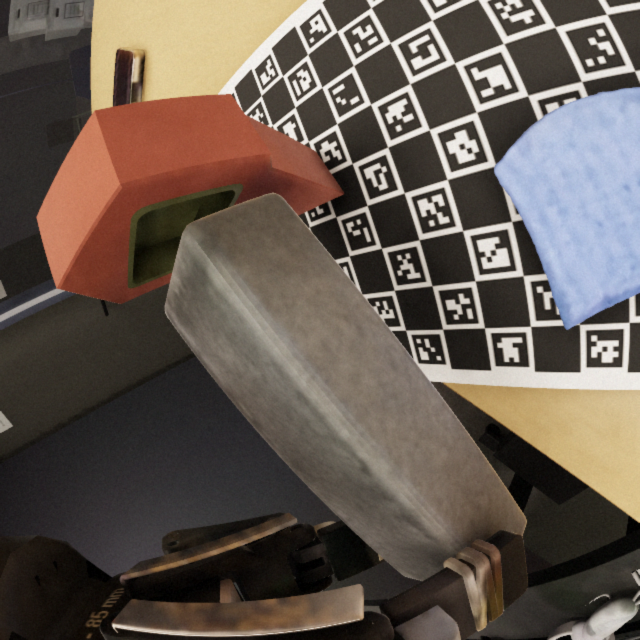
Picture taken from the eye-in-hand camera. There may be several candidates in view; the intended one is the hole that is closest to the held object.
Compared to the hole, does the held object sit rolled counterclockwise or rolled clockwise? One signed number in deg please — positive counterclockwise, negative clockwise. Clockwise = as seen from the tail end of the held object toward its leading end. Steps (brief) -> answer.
Across its leading end, its midline runs from (167, 274) to (248, 234)
Matched to the hole, that would run from (167, 274) to (248, 233)
So it's rolled about 2° clockwise
Answer: -2
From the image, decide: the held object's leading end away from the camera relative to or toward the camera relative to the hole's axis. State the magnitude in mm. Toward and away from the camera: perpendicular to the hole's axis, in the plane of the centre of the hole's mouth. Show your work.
Leading end at (210, 252), hole at (177, 241)
Gap along the axis ≈ 14.8 mm
Pushed straight in, it lands at (188, 208)
Its miss has a component of 23.2 px toward the camera
Scale that way ≈ 1.41 px/mm
Offset = 23.2 / 1.41 = 16.5 mm
Answer: toward, 16.5 mm
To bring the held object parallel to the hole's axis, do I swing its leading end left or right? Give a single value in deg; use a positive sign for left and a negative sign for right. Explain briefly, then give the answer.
Leading end at (210, 252)
50 mm back along its center line: (328, 400)
If it were straight, that would be at (306, 416)
The difference has a component of 26.7 px right
At about 3.83 px/mm, that's 26.7 / 3.83 = 7.0 mm
Its tail end leans asin(7.0 / 50) = 8° that way, so its leading end points left
Answer: -8
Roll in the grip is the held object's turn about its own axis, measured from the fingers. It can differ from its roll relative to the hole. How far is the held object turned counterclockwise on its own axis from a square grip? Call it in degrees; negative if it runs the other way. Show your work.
Across its leading end, its midline runs from (167, 274) to (248, 234)
Square in the fingers, that would run from (168, 280) to (251, 226)
So it's rolled about 17° clockwise
Answer: -17
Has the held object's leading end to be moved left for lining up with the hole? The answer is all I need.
yes
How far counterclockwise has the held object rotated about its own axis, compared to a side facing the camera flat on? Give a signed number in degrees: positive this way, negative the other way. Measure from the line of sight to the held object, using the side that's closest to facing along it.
-31
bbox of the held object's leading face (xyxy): [160, 185, 276, 308]
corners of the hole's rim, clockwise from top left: (138, 214), (239, 187), (202, 258), (132, 286)
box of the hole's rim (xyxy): [132, 187, 239, 286]
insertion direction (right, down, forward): [-0.51, -0.86, 0.00]
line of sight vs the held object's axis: 70 deg
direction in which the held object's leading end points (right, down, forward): [-0.63, -0.78, -0.02]
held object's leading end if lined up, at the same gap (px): (197, 279)
